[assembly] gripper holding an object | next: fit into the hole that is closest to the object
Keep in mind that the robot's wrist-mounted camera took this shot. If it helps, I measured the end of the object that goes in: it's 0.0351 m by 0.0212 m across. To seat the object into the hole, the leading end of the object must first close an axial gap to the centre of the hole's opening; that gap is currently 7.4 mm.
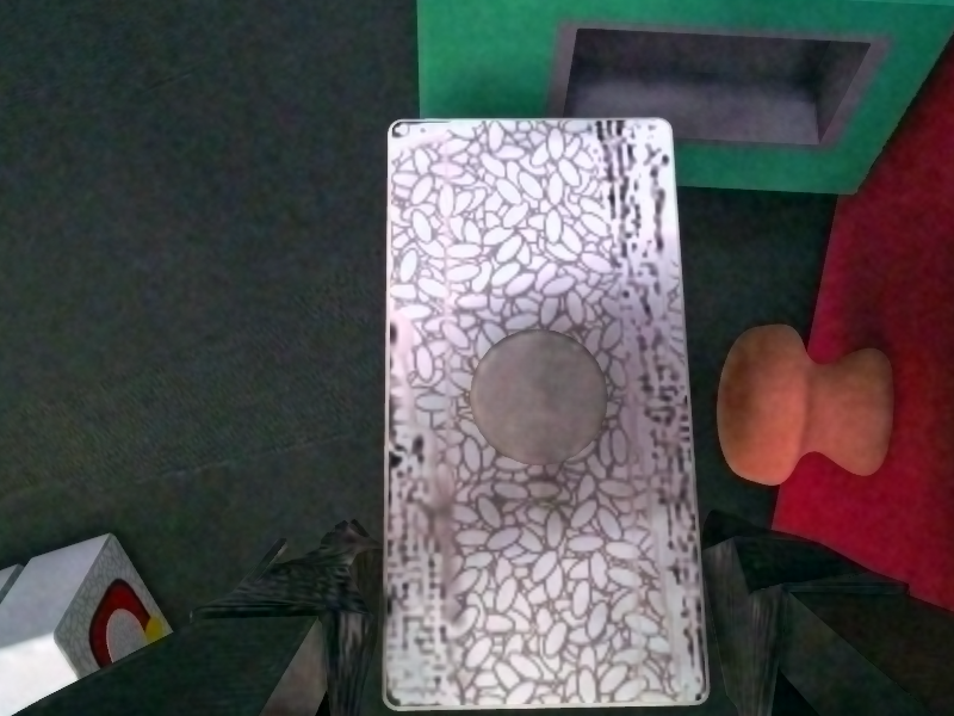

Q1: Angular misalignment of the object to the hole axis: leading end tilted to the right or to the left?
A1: Left
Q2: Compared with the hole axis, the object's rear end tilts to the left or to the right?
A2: Right
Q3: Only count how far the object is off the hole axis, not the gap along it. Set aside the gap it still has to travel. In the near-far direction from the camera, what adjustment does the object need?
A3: Move it nearer the camera.
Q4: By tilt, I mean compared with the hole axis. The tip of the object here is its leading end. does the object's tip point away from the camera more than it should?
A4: no
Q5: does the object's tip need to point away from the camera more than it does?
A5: yes
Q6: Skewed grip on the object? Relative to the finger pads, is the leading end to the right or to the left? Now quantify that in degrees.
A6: 0°
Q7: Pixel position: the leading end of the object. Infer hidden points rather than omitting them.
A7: (524, 149)
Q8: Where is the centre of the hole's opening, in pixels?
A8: (706, 90)
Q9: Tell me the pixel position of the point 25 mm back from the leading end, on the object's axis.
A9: (530, 335)
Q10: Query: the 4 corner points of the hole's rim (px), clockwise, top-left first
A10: (577, 27), (872, 42), (818, 144), (560, 131)
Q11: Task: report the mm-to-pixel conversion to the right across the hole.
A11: 7.9
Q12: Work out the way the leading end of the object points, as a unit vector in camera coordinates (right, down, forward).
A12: [-0.02, -0.98, 0.20]
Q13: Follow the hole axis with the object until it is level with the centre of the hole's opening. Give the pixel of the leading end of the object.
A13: (526, 102)
